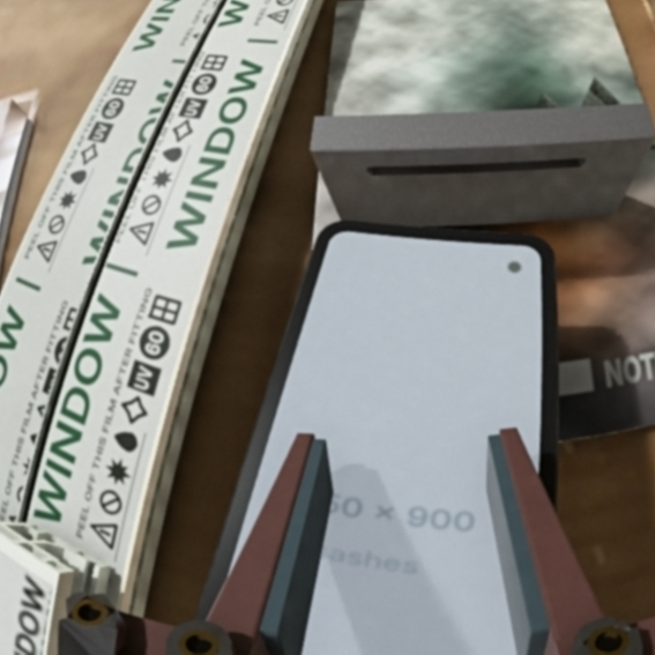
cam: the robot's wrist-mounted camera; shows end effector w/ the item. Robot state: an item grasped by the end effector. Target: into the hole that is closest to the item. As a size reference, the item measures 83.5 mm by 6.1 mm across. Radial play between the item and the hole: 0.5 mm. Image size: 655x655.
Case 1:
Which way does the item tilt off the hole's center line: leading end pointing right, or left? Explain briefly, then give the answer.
Leading end at (437, 231)
50 mm back along its center line: (418, 357)
If it were straight, that would be at (437, 369)
The difference has a component of 16.9 px left
At about 3.24 px/mm, that's 16.9 / 3.24 = 5.2 mm
Its tail end leans asin(5.2 / 50) = 6° that way, so its leading end points right
So: right
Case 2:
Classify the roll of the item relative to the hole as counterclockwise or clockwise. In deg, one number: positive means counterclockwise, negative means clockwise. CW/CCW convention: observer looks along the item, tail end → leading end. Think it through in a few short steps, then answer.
Across its leading end, its midline runs from (341, 222) to (535, 237)
Matched to the hole, that would run from (341, 223) to (535, 236)
So it's rolled about 1° clockwise
So: -1
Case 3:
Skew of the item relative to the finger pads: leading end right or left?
right
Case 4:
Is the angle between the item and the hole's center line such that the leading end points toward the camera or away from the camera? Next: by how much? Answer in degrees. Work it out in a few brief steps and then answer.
If it were straight, the item would be seen about 67° from end-on
It's seen about 52° from end-on
Its tail end leans 67 - 52 = 15° toward the camera, so its leading end points away from the camera
So: 15 degrees away
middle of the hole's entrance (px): (477, 168)
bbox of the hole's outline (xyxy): [365, 157, 587, 175]
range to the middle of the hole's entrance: 20.4 cm
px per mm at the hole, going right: 2.6
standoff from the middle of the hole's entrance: 25.2 mm
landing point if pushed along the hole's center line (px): (436, 170)
